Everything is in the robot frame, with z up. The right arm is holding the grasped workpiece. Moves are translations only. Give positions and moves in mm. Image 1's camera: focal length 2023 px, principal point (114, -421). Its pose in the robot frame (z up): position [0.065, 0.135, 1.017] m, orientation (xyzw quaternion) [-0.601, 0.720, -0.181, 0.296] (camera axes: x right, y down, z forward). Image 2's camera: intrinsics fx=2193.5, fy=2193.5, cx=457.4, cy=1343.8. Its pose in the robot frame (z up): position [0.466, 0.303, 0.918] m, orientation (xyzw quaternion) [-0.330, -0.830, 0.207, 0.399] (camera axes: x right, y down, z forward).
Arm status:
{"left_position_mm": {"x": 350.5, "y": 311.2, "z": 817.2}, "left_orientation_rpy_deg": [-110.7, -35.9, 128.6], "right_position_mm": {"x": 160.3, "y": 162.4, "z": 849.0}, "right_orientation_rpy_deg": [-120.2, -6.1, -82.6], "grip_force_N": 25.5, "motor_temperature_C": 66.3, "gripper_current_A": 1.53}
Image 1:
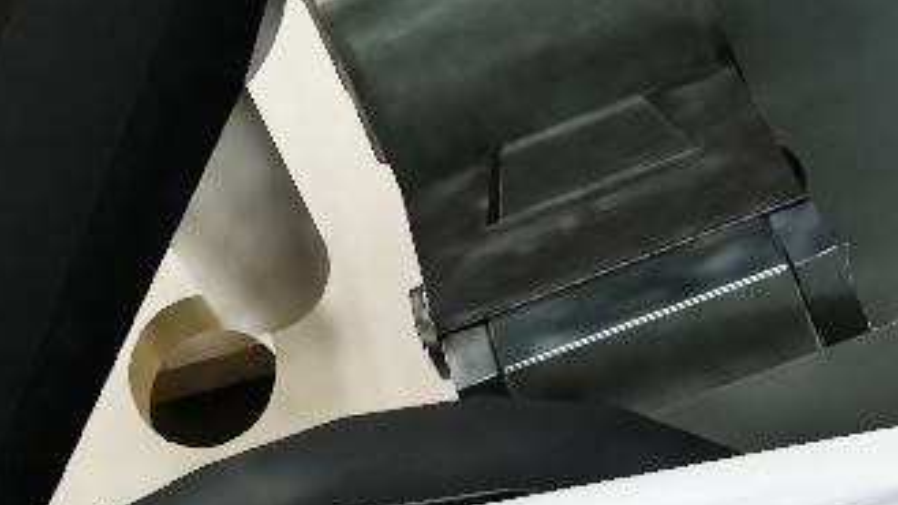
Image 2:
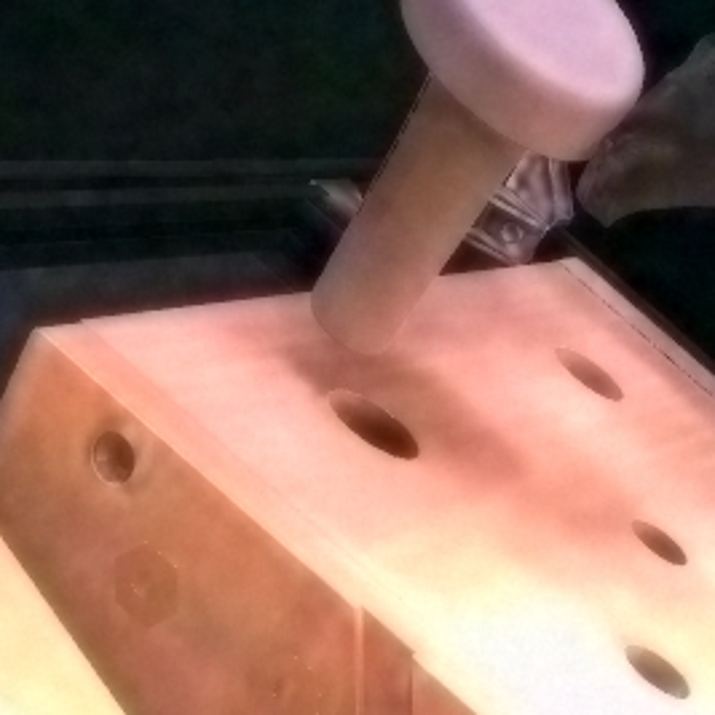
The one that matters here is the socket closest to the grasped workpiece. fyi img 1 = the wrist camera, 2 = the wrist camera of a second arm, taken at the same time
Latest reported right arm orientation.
[-120.2, -6.1, -82.6]
